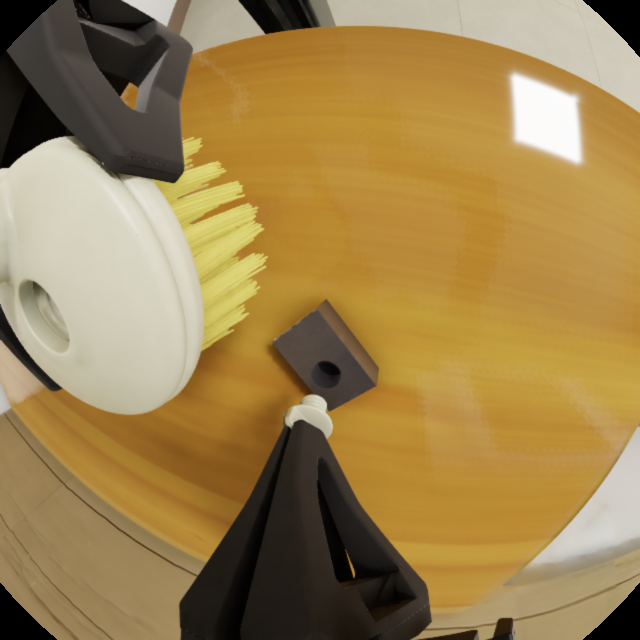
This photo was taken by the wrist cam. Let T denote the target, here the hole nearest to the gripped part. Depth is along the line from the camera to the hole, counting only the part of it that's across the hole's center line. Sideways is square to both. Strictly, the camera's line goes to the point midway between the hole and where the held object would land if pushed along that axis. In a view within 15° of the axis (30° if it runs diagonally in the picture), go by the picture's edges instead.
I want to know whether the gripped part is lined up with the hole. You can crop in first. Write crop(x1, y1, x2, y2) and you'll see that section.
crop(280, 350, 380, 450)
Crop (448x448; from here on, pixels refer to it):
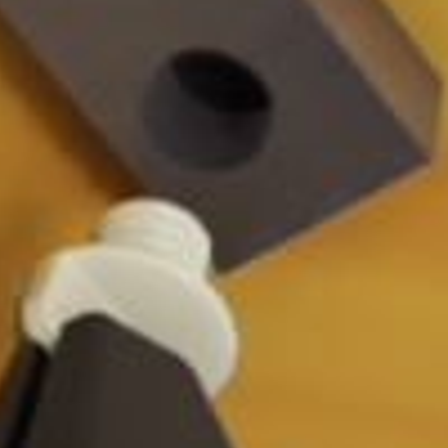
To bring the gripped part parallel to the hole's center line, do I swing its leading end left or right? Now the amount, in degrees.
right, 4.6°
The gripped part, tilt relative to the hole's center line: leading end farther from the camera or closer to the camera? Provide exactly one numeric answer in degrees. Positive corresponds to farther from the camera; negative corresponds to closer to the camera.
-0.5
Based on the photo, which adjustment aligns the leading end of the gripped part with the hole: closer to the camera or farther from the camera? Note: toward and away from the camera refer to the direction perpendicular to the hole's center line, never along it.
closer
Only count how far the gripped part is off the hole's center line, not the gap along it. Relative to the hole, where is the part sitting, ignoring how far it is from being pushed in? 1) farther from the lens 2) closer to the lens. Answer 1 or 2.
1
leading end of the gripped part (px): [154, 239]
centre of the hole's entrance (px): [205, 112]
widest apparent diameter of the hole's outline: 138 px
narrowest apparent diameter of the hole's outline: 118 px
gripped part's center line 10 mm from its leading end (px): [134, 301]
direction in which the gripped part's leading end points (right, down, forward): [0.16, -0.32, 0.93]
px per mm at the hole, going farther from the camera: 8.0
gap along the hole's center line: 17.0 mm
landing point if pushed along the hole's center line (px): [193, 157]
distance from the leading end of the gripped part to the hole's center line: 5.9 mm
